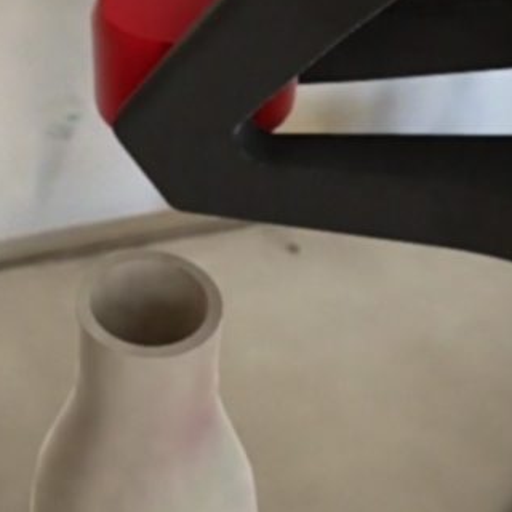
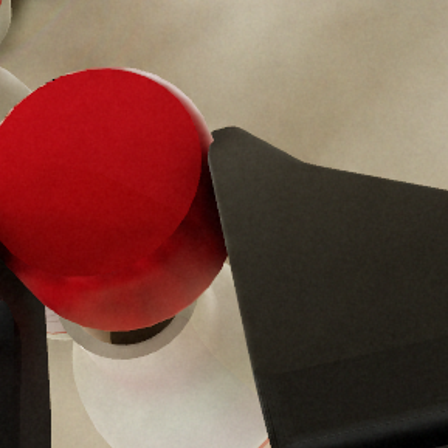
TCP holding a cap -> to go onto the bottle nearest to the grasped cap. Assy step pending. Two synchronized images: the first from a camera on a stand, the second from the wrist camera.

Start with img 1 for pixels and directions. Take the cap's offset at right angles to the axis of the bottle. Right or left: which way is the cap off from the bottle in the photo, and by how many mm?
Right, 5 mm
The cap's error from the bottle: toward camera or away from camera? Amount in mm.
Away from camera, 5 mm.
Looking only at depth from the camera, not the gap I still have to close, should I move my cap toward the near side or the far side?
Toward the near side.
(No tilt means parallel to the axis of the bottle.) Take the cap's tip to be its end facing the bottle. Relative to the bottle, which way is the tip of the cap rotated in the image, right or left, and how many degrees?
Right, 3 degrees
